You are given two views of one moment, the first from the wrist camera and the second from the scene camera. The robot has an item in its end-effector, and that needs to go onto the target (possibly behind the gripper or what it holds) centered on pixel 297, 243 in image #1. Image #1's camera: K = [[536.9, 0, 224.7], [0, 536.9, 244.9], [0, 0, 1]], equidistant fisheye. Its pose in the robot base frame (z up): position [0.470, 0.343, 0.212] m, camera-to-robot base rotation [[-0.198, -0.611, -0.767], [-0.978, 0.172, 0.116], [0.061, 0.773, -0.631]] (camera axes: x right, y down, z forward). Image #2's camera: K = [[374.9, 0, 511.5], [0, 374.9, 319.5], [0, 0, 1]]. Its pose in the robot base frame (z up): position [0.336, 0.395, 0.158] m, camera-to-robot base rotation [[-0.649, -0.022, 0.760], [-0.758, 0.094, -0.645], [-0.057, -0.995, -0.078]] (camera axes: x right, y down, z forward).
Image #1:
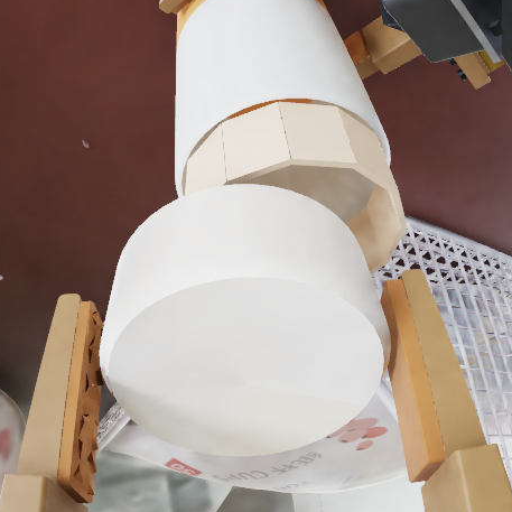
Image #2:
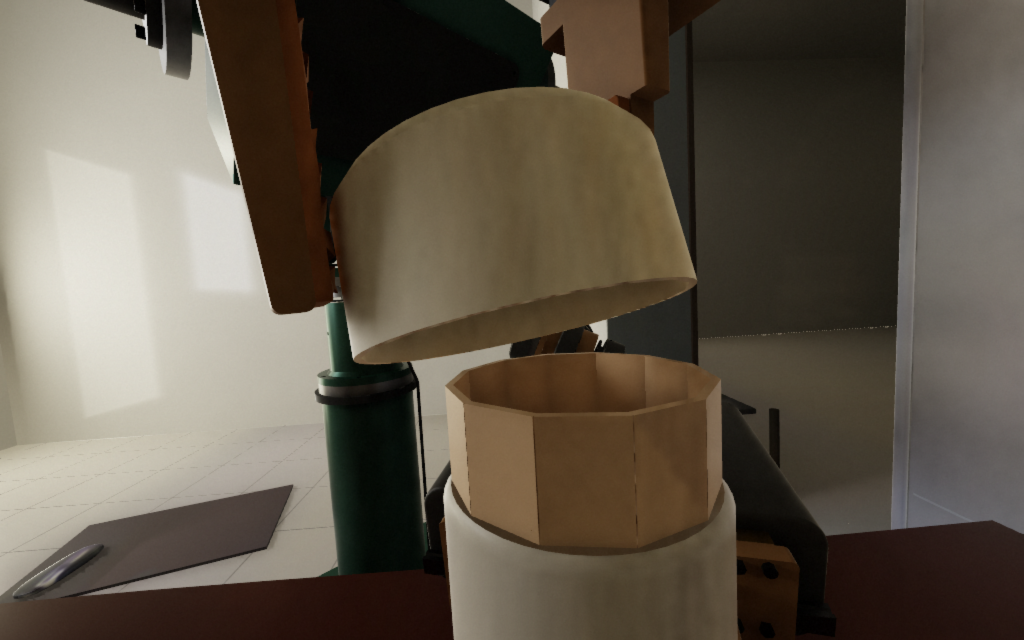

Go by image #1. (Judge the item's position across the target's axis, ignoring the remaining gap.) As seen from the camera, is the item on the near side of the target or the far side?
far
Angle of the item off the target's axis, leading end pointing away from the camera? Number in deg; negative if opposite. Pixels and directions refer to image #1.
15.0
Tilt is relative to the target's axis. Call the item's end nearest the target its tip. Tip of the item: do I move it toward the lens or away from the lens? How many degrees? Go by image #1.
Toward the lens, 15.0°
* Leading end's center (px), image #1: (241, 295)
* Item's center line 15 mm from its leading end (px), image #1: (245, 349)
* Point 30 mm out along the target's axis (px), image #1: (320, 372)
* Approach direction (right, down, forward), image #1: [-0.06, -0.77, 0.63]
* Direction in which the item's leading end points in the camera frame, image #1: [-0.01, -0.59, 0.81]
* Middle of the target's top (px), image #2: (574, 374)
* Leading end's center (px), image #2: (525, 329)
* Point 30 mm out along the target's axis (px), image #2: (567, 210)
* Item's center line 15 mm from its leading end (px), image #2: (504, 241)
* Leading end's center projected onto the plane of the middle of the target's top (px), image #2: (528, 390)
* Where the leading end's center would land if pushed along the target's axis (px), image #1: (238, 256)
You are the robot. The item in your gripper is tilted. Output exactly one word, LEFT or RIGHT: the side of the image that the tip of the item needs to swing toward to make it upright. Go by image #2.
LEFT
